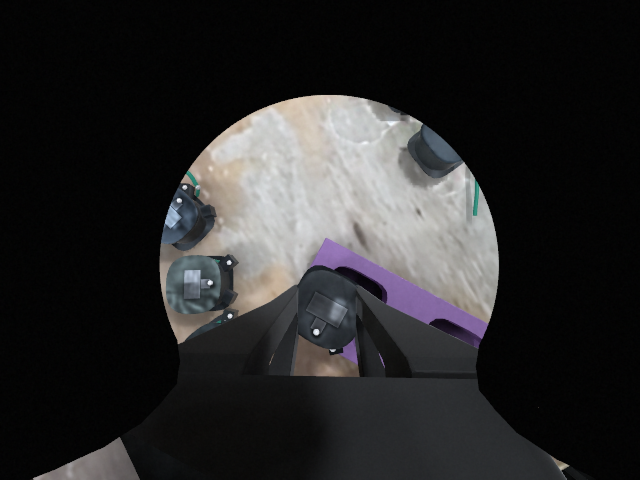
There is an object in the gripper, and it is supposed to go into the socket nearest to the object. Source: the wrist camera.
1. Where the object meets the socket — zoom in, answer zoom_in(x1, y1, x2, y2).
zoom_in(230, 210, 420, 400)
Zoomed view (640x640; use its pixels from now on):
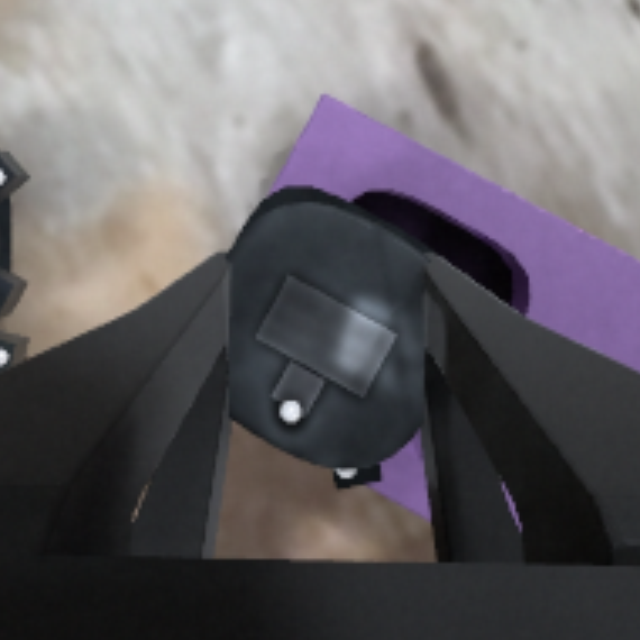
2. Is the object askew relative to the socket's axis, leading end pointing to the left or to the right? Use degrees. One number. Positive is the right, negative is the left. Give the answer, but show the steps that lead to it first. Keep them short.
Leading end at [320, 322]
20 mm back along its center line: [320, 345]
If it were straight, that would be at [320, 340]
The difference has a component of 0.0 px to the left
At about 7.38 px/mm, that's 0.0 / 7.38 = 0.0 mm
Its rear end leans asin(0.0 / 20) = 0° that way
So: 0
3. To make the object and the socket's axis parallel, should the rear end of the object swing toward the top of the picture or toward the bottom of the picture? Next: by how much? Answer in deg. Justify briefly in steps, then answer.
Leading end at [320, 322]
20 mm back along its center line: [320, 345]
If it were straight, that would be at [320, 340]
The difference has a component of 5.4 px toward the bottom of the picture
At about 7.57 px/mm, that's 5.4 / 7.57 = 0.7 mm
Its rear end leans asin(0.7 / 20) = 2° that way, so its leading end points toward the top of the picture
So: 2° up
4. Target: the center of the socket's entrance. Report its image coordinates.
[403, 318]
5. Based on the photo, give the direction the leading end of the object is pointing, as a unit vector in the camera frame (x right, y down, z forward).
[0.03, 0.10, 1.00]
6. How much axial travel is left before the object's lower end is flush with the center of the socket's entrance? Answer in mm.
Can't tell exactly from nearly end-on: roughly 10 to 27 mm. A side view would help.
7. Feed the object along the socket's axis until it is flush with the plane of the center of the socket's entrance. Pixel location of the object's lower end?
[321, 314]
